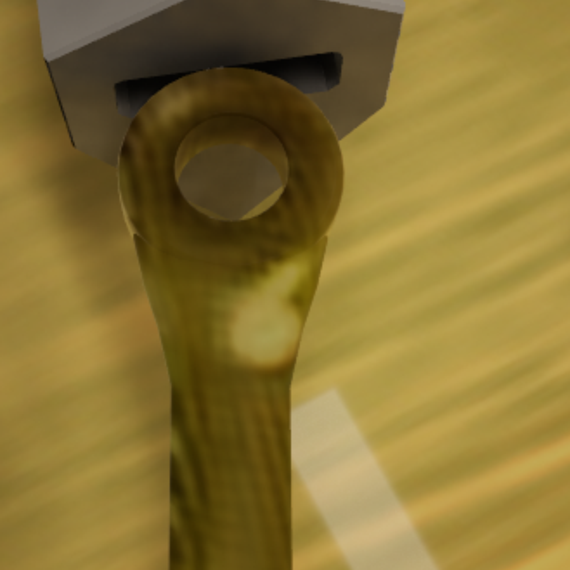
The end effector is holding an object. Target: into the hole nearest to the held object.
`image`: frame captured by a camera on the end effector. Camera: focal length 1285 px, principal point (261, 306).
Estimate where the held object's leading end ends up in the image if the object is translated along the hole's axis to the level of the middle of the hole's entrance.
(229, 75)
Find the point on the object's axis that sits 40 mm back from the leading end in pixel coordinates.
(232, 457)
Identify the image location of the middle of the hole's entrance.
(228, 86)
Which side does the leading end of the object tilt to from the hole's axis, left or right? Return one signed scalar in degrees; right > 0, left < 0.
8
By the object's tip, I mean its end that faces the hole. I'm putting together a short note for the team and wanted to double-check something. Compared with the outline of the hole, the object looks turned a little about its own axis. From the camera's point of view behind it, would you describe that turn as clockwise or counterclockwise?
Clockwise
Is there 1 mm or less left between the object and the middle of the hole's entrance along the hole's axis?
yes
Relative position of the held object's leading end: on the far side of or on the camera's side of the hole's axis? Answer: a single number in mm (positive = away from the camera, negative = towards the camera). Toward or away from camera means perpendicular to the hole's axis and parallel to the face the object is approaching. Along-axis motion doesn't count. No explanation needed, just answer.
-2.2
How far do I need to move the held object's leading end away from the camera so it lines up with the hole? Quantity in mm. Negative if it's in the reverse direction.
2.2
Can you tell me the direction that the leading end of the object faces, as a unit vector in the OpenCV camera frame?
[-0.01, -0.96, 0.29]
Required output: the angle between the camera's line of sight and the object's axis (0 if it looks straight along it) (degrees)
63 degrees
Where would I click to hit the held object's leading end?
(230, 78)
